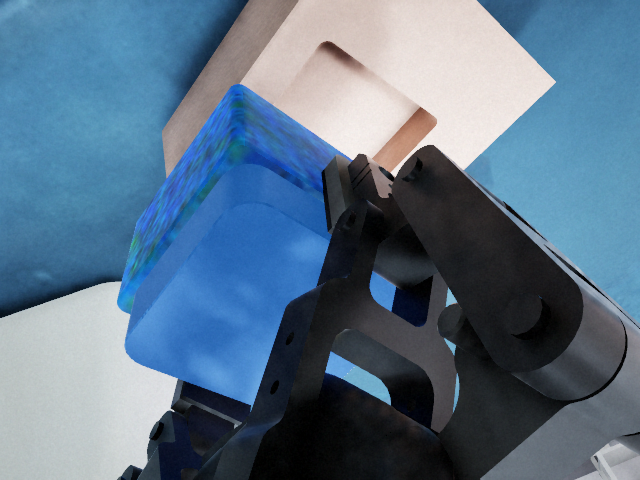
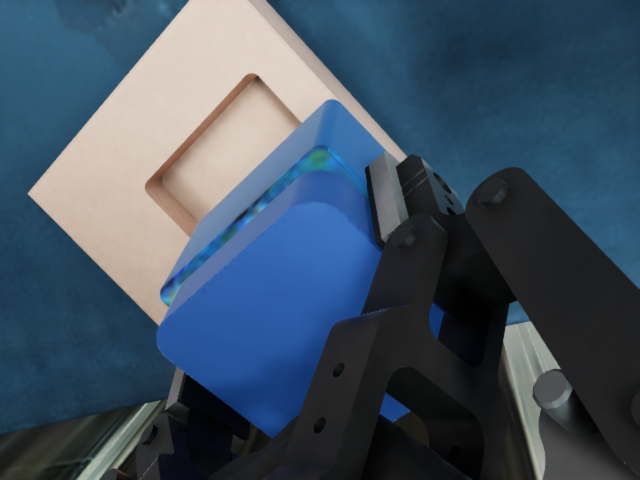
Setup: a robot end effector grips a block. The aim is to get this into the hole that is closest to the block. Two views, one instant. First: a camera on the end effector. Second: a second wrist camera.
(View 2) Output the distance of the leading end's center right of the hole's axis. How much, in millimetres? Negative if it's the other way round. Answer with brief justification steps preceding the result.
Leading end at (330, 231), hole at (253, 194)
Gap along the axis ≈ 28.5 mm
Pushed straight in, it lands at (342, 210)
Its miss has a component of 88.4 px right
Scale that way ≈ 2.58 px/mm
Offset = 88.4 / 2.58 = 34.3 mm
Answer: 34.3
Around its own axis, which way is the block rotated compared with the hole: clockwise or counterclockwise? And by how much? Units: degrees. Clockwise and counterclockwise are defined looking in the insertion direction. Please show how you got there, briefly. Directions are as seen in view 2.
Across its leading end, its midline runs from (258, 164) to (394, 292)
Matched to the hole, that would run from (257, 165) to (395, 292)
So it's rolled about 1° clockwise
Answer: 1 degree clockwise
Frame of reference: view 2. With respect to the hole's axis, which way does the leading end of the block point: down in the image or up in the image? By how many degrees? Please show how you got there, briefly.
Leading end at (330, 231)
50 mm back along its center line: (318, 322)
If it were straight, that would be at (298, 287)
The difference has a component of 36.4 px down in the image
At about 3.67 px/mm, that's 36.4 / 3.67 = 9.9 mm
Its back end leans asin(9.9 / 50) = 11° that way, so its leading end points up in the image
Answer: 11 degrees up
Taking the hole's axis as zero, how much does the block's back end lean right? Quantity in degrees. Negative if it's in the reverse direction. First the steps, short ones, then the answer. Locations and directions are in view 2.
Leading end at (330, 231)
50 mm back along its center line: (318, 322)
If it were straight, that would be at (298, 287)
The difference has a component of 19.0 px right
At about 3.91 px/mm, that's 19.0 / 3.91 = 4.9 mm
Its back end leans asin(4.9 / 50) = 6° that way, so its leading end points left
Answer: 6
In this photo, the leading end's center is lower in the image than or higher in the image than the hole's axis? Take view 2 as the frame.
Lower
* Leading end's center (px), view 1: (261, 204)
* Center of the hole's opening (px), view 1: (333, 146)
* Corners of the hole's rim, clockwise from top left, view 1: (325, 37), (440, 121), (339, 225), (221, 172)
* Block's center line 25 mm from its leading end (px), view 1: (265, 246)
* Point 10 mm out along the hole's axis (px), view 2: (246, 200)
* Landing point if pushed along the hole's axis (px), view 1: (248, 156)
